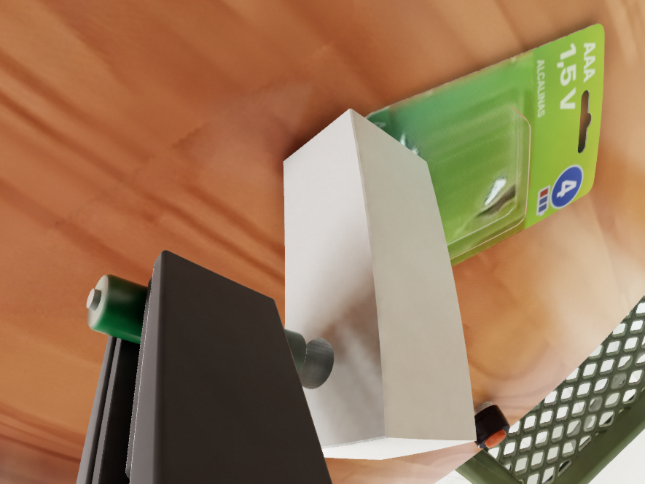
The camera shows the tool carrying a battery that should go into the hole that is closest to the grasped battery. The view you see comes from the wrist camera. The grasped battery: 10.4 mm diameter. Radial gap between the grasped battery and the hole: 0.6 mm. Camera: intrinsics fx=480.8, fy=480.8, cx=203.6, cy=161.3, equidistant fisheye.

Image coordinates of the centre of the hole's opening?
(314,363)

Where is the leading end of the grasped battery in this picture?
(291,355)

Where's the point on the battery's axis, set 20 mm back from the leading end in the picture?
(211,335)

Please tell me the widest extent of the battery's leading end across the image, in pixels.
48

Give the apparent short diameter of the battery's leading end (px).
30

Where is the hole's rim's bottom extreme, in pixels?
(307,388)

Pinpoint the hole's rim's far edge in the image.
(297,359)

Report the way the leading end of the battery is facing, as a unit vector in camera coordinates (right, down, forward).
[0.85, 0.39, 0.35]

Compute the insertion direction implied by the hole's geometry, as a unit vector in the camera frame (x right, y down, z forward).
[0.83, 0.41, 0.37]

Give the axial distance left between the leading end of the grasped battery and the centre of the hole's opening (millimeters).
6.2

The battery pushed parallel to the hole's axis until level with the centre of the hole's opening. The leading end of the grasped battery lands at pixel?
(312,361)

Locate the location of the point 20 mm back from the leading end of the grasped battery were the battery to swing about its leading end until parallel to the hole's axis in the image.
(213,333)

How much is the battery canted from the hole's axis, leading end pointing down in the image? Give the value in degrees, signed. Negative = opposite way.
-1

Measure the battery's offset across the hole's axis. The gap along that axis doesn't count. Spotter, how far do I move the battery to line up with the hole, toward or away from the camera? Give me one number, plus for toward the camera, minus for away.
+0.8 mm

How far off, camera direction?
0.8 mm too far from the camera.

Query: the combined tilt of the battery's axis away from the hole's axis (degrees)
2
